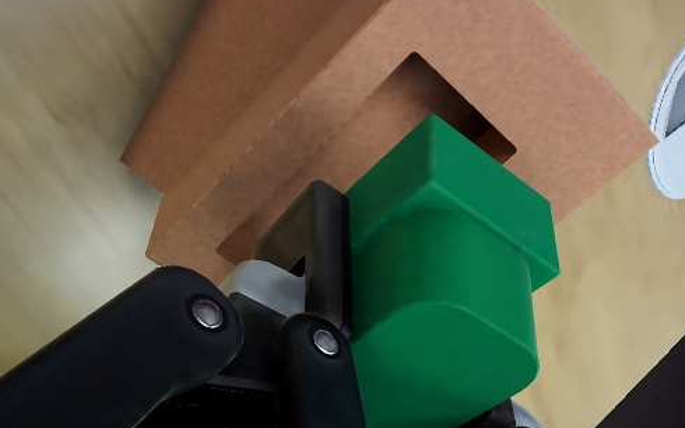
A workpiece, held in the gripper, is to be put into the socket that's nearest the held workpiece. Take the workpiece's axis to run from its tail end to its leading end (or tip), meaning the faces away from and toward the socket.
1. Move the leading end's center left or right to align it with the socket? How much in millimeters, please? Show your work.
Leading end at [384, 249], socket at [362, 201]
Gap along the axis ≈ 19.4 mm
Pushed straight in, it lands at [377, 201]
Its miss has a component of 15.1 px right
Scale that way ≈ 4.43 px/mm
Offset = 15.1 / 4.43 = 3.4 mm
=> 3.4 mm left
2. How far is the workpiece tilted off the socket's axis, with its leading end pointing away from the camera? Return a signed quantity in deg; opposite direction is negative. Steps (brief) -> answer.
If it were straight, the workpiece would be seen about 35° from end-on
It's seen about 44° from end-on
Its tail end leans 44 - 35 = 9° farther from the camera, so its leading end points closer to the camera
=> -9
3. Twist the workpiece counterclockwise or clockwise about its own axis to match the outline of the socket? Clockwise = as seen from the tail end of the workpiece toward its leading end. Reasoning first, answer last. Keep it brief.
Across its leading end, its midline runs from [324, 211] to [440, 285]
Matched to the socket, that would run from [328, 207] to [435, 288]
So it's rolled about 5° counterclockwise
=> clockwise
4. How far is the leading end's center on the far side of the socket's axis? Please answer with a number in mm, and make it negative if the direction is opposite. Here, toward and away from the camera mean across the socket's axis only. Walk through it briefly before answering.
Leading end at [384, 249], socket at [362, 201]
Gap along the axis ≈ 19.4 mm
Pushed straight in, it lands at [377, 201]
Its miss has a component of 1.7 px farther from the camera
Scale that way ≈ 3.81 px/mm
Offset = 1.7 / 3.81 = 0.4 mm
=> +0.4
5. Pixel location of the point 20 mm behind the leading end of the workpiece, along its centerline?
[378, 324]
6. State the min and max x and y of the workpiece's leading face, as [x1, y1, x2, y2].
[239, 111, 552, 351]
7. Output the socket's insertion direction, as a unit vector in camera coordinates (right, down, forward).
[-0.08, -0.58, 0.81]
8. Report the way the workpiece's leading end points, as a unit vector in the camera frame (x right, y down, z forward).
[0.06, -0.71, 0.70]
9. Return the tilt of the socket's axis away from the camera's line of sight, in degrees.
31
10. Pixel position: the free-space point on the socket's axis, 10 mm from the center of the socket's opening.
[365, 225]
